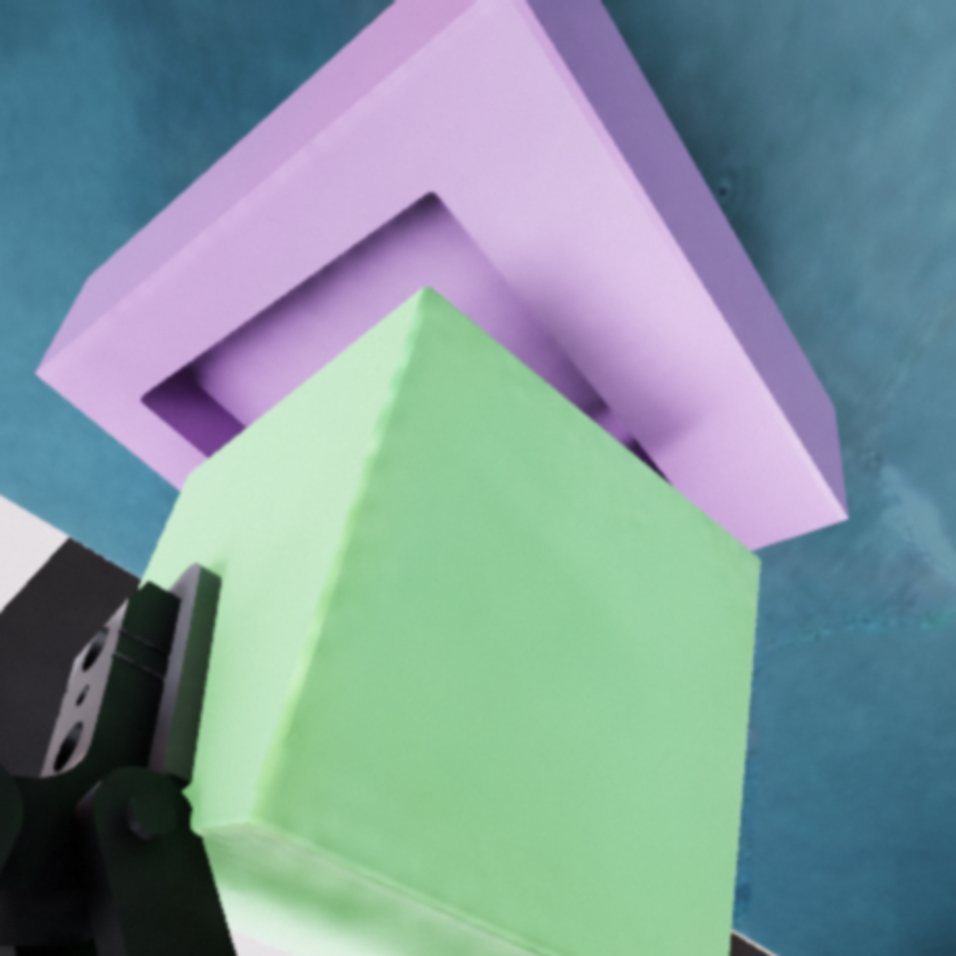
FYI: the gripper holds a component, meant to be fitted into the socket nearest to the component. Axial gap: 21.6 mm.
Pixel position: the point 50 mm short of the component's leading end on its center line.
(369, 792)
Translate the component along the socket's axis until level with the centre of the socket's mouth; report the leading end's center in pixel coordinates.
(469, 422)
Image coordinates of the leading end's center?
(453, 512)
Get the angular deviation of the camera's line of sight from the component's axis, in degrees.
56 degrees
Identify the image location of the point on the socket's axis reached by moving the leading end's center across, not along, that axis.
(381, 529)
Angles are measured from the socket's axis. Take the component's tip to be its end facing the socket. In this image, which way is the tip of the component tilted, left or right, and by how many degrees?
Right, 5 degrees
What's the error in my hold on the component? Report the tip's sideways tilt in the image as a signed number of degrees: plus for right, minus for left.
5°
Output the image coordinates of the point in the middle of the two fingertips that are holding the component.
(367, 721)
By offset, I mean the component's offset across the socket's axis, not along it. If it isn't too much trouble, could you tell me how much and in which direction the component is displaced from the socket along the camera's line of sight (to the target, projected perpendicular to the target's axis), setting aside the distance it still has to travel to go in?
7.9 mm toward the camera
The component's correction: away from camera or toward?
Away from the camera.
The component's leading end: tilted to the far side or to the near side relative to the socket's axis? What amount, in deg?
near side, 9 degrees
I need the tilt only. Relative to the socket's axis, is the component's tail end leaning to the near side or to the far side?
far side
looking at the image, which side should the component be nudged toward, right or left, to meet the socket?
left
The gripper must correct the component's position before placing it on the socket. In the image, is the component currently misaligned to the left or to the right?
To the right
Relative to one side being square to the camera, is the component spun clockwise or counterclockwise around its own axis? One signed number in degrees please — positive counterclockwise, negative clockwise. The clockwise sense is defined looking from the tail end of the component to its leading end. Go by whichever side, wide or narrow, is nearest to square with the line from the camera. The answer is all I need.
-32
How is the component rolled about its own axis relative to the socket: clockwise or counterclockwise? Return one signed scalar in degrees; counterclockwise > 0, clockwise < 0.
10
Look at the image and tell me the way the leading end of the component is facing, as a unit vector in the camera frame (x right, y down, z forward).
[0.28, -0.87, 0.41]
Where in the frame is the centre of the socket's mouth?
(401, 442)
